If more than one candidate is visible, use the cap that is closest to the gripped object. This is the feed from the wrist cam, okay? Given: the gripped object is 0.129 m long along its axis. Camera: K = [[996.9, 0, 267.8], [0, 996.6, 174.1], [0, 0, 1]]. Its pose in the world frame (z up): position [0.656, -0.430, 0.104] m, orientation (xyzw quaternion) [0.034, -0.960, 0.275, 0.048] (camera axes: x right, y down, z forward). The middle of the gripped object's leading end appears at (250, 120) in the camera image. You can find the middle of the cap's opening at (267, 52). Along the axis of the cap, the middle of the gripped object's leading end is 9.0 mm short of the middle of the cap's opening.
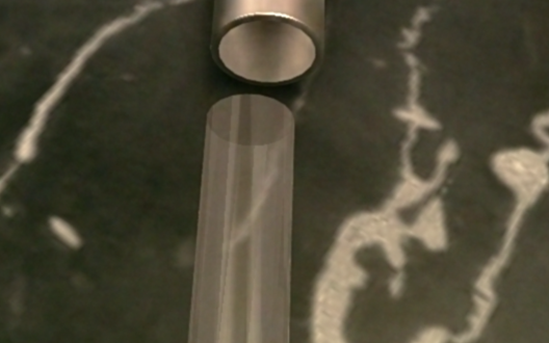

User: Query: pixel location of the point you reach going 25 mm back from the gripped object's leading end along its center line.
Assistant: (239, 311)
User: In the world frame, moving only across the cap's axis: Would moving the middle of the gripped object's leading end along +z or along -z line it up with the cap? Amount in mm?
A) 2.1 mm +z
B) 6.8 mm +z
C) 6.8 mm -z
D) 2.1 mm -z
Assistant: A
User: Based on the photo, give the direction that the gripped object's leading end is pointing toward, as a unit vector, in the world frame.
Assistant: [0.00, -1.00, -0.01]
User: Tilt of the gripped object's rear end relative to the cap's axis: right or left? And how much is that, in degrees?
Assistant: 0.0 deg
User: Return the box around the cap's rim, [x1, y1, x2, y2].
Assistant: [219, 20, 315, 81]
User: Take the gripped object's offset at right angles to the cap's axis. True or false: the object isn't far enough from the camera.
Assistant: False
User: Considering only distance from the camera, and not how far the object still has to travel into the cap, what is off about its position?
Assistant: It is too far from the camera
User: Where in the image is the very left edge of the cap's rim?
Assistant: (218, 49)
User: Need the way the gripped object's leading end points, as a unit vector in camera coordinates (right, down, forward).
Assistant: [0.04, -0.84, 0.54]
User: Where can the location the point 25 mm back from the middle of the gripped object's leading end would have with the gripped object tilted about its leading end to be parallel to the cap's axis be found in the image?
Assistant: (239, 312)
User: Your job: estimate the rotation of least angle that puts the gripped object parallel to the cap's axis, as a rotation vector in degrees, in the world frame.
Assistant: [-1, 0, 0]
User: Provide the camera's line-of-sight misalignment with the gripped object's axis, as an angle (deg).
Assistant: 54.0 deg
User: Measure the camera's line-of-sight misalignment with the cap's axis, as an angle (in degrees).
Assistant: 51.0 deg
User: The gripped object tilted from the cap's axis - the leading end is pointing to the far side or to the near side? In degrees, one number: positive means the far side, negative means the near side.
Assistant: 0.9
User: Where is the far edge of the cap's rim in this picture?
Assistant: (265, 81)
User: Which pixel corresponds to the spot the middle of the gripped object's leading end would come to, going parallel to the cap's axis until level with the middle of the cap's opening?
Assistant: (253, 61)
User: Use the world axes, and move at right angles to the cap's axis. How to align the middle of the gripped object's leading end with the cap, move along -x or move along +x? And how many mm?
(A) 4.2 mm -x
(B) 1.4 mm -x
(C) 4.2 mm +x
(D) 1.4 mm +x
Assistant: B
